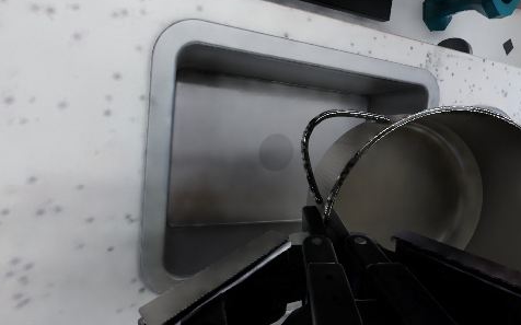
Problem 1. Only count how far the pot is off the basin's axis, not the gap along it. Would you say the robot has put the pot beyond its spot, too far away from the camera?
Yes
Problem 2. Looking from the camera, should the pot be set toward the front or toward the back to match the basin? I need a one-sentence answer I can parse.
It should be set toward the front.
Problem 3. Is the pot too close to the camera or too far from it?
Too far
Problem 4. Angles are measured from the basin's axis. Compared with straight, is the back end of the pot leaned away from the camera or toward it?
Toward the camera
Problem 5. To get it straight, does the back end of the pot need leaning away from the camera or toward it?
Away from the camera
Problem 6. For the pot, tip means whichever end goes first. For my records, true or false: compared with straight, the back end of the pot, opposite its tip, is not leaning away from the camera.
True
